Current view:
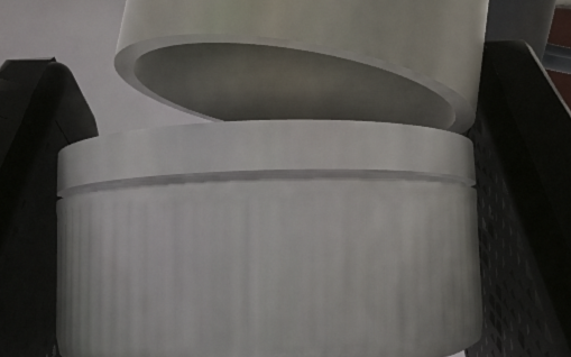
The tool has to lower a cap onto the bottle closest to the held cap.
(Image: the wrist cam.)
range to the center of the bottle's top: 6.5 cm
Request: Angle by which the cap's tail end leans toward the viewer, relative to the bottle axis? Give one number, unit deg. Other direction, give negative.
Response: -2.0
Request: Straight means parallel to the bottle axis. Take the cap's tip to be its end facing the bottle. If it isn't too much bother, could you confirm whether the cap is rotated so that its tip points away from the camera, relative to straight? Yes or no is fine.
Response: No
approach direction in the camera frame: [0.15, -0.96, 0.22]
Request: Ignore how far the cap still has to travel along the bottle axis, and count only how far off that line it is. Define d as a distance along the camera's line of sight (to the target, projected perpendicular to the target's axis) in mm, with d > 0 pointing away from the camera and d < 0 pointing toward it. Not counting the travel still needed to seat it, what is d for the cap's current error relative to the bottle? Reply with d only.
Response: 3.9
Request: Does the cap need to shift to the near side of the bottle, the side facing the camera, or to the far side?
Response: near
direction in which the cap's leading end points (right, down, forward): [-0.03, -0.98, 0.18]
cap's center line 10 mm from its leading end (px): (271,262)
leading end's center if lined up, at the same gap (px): (284,153)
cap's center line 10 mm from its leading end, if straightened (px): (251,261)
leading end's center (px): (268,158)
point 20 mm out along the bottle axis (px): (258,320)
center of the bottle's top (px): (293,101)
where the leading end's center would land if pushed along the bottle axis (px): (276,109)
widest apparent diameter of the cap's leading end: 414 px
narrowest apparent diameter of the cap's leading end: 59 px
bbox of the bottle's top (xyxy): [113, 33, 475, 145]
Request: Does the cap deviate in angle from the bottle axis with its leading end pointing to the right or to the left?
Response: left
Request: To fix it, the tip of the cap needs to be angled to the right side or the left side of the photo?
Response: It needs to be angled to the right side.
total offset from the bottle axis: 4.2 mm
